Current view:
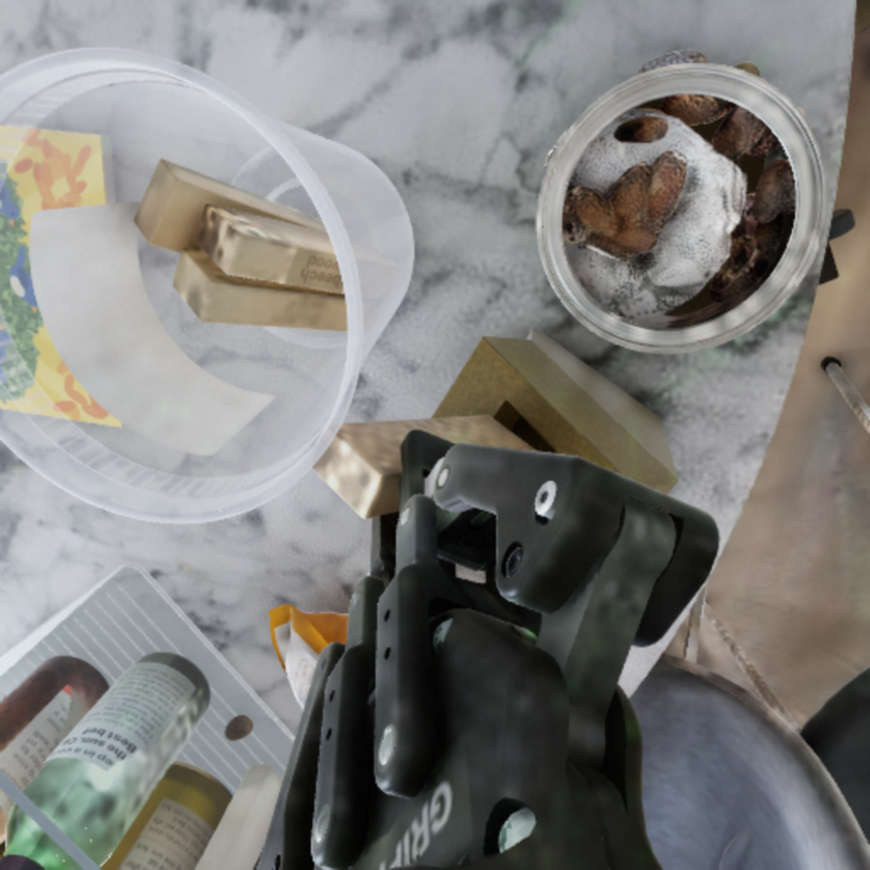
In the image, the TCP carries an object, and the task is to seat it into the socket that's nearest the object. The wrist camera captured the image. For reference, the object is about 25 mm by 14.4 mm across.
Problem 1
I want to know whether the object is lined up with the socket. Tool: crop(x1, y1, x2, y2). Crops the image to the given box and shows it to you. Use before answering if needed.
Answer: crop(230, 290, 620, 680)
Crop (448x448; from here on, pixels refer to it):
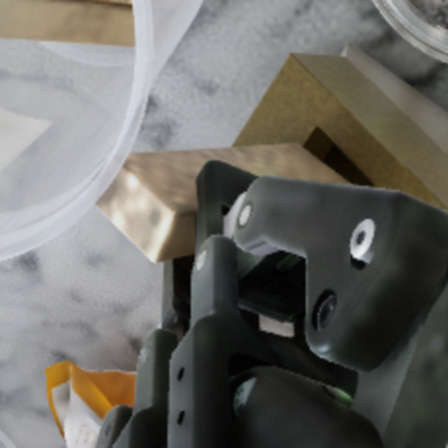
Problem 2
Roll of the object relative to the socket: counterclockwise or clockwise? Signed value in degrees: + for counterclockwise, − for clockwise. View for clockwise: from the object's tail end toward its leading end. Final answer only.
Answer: 9.9
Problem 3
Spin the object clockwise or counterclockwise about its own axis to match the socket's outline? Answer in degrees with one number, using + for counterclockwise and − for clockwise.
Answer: -9.9
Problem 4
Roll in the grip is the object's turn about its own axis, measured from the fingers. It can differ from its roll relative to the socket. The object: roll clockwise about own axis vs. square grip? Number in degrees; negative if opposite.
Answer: -8.5
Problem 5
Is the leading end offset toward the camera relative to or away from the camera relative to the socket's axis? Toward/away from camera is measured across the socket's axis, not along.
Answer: Away
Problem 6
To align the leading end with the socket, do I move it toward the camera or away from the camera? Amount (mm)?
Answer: Toward, 2 mm
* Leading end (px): (316, 184)
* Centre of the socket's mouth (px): (331, 176)
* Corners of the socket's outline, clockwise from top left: (317, 124), (377, 187), (345, 229), (288, 166)
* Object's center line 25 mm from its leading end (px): (263, 191)
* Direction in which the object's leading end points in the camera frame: [0.65, -0.06, 0.76]
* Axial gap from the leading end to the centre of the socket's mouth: 5 mm
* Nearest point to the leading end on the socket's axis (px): (322, 178)
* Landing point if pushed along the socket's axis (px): (325, 183)
